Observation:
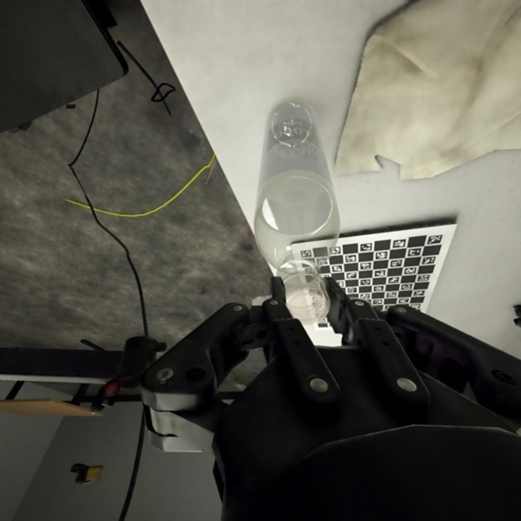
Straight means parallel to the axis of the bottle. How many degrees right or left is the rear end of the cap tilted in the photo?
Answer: 6.1° right.
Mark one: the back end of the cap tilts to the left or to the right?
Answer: right
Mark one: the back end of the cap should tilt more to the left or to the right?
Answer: left
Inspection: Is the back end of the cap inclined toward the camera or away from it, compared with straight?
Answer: The back end is inclined 16.3° toward the camera.
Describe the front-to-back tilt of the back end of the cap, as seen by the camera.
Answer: Leaning toward the camera
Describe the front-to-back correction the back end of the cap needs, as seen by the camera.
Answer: Leaning away from the camera
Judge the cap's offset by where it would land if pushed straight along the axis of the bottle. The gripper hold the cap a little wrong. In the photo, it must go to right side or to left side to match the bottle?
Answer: Left side
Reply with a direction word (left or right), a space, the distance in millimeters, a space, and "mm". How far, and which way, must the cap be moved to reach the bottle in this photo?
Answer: left 1.5 mm
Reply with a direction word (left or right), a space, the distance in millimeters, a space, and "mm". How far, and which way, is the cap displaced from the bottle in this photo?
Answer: right 1.5 mm
